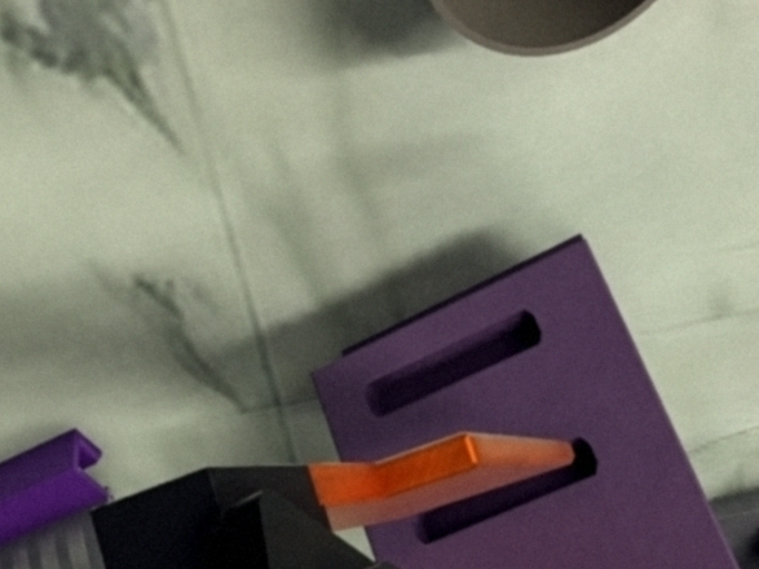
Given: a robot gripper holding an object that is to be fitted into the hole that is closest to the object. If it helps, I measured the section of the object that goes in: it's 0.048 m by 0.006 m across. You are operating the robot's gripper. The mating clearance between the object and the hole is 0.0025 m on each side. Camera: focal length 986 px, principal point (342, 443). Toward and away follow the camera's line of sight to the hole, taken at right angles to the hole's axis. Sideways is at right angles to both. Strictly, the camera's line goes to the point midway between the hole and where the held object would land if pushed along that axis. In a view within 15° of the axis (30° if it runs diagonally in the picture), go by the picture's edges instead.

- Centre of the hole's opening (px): (500, 491)
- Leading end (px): (481, 480)
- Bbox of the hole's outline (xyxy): [406, 434, 601, 547]
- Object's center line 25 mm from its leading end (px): (456, 483)
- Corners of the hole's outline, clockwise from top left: (406, 510), (585, 434), (601, 471), (420, 547)
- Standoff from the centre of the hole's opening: 20.0 mm
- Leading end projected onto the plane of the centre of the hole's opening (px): (500, 490)
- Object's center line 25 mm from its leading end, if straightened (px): (454, 465)
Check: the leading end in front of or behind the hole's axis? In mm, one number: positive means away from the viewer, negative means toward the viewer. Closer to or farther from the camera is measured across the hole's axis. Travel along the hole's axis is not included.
0.4
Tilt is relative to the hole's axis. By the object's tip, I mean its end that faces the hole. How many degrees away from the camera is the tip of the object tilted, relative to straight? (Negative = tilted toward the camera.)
5°
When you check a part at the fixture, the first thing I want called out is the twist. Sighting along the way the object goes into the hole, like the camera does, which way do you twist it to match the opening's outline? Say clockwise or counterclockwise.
counterclockwise
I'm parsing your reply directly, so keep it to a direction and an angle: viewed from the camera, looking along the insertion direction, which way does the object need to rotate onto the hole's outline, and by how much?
counterclockwise 5°
